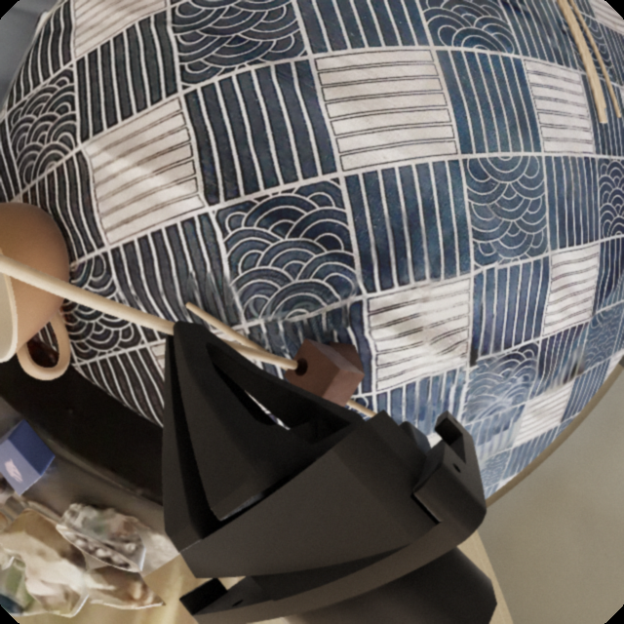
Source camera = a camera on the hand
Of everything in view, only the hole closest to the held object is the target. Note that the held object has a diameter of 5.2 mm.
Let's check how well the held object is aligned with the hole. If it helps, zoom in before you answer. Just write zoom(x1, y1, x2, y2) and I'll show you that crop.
zoom(230, 320, 330, 420)
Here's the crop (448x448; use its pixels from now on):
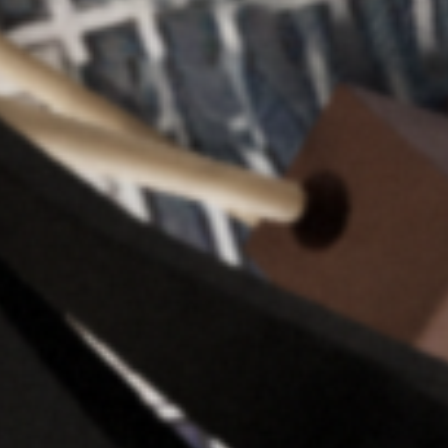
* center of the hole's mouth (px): x=319, y=210
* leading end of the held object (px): x=291, y=202
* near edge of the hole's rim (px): x=348, y=217
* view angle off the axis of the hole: 47°
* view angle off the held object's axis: 41°
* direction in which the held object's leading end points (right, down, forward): [0.58, 0.31, 0.75]
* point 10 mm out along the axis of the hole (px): x=261, y=197
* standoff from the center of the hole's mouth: 2.4 mm
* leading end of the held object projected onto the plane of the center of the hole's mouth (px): x=305, y=205
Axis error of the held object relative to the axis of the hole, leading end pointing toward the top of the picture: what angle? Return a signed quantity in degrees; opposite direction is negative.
-1
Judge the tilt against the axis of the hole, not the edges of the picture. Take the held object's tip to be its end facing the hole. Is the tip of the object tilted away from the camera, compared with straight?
Yes
